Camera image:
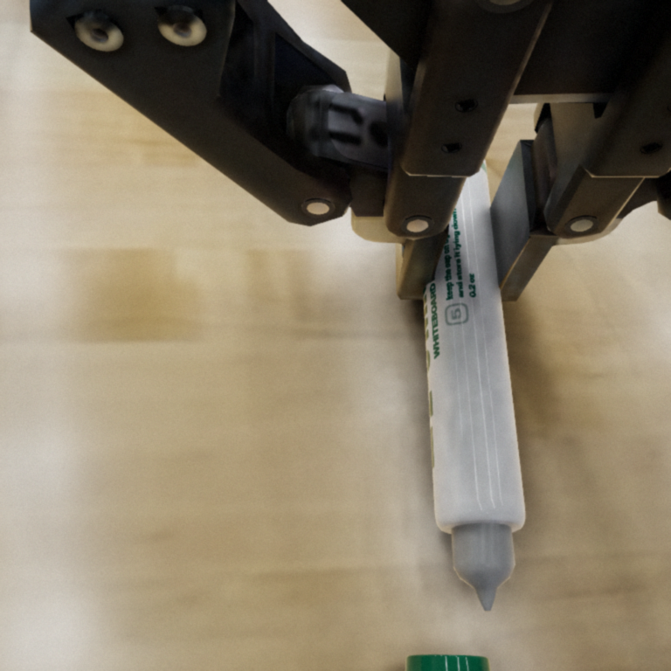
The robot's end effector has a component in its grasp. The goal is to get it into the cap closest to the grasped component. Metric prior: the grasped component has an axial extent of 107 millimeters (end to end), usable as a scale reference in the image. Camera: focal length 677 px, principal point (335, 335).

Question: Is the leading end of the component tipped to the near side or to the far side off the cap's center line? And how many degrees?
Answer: Far side, 0.8°
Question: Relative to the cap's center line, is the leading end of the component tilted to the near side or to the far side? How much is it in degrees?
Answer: Far side, 0.8°
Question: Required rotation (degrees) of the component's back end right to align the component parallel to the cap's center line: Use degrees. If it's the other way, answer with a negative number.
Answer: 0.4
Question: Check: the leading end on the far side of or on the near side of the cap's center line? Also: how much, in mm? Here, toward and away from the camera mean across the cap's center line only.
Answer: Unclear from this view: probably between 7.0 mm to the near side and 6.0 mm to the far side. I'd look again from closer, or from another side.
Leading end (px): (487, 611)
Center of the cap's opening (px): (447, 656)
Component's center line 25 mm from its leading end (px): (476, 479)
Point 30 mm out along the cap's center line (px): (439, 494)
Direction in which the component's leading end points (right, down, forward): [-0.01, 0.89, -0.46]
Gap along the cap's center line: 7.8 mm
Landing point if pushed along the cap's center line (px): (491, 657)
